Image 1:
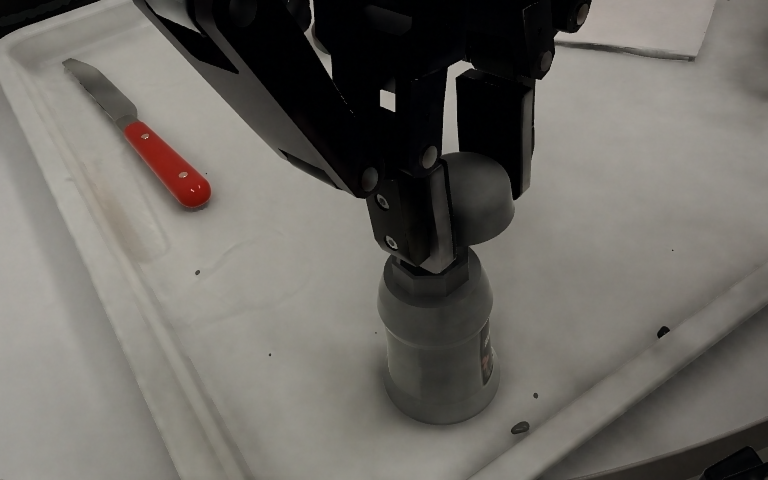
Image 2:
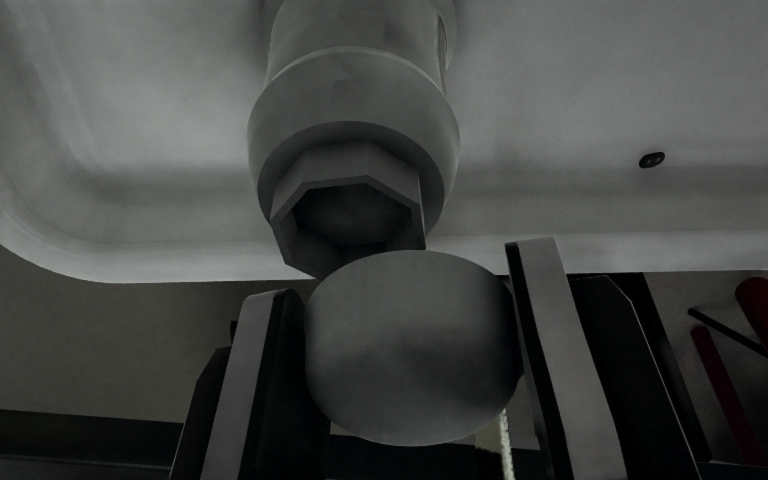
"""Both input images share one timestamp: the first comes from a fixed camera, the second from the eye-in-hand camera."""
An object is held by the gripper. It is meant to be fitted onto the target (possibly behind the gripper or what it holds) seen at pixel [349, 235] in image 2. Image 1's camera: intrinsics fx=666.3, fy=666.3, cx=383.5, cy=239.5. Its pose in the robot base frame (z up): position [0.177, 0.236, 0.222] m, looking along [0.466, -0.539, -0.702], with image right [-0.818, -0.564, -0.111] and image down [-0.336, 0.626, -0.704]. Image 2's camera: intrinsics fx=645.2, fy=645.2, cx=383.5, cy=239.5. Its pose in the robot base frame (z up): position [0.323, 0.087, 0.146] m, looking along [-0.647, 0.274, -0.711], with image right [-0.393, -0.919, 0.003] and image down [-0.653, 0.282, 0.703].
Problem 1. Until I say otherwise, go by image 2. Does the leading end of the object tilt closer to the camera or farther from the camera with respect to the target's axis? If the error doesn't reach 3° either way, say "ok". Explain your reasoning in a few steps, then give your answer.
If it were straight, the object would be seen about 52° from end-on
It's seen about 50° from end-on
Its rear end leans 52 - 50 = 2° closer to the camera, so its leading end points farther from the camera
Final answer: ok

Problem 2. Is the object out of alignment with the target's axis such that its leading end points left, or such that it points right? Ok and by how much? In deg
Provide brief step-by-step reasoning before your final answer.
Leading end at (410, 327)
10 mm back along its center line: (412, 385)
If it were straight, that would be at (413, 387)
The difference has a component of 0.8 px left
At about 7.44 px/mm, that's 0.8 / 7.44 = 0.1 mm
Its rear end leans asin(0.1 / 10) = 1° that way, so its leading end points right
Final answer: Right, 1°

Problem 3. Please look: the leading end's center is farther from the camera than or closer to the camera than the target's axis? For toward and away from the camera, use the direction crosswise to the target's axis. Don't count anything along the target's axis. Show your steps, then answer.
Image 2: leading end at (410, 327), target at (349, 235)
Image 1: leading end at (460, 209), target at (430, 251)
Let g be the gap along the axis, d the offset away from image 2's camera, and s the offset to the right in image 2
s ≈ 9.3 mm
In image 2 it looks 12.9 mm out along the axis: 0.7 g + 0.71 d - 0.05 s = 12.9
In image 1 it looks 11.3 mm out along the axis: 0.69 g - 0.62 d + 0.37 s = 11.3
Solving: g = 15.0 mm, d = 4.0 mm
Final answer: Farther
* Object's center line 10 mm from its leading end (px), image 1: (458, 183)
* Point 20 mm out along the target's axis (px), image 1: (425, 202)
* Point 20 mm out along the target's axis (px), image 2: (344, 338)
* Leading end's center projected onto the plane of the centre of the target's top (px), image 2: (407, 253)
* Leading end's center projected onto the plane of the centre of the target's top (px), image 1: (462, 245)

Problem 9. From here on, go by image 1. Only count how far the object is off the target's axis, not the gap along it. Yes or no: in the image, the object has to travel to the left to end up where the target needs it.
Yes

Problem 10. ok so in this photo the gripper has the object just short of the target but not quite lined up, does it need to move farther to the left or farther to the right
farther to the left

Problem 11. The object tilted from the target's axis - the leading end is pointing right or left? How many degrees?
Right, 2°

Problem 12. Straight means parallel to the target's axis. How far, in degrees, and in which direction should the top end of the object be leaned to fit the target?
2° to the right
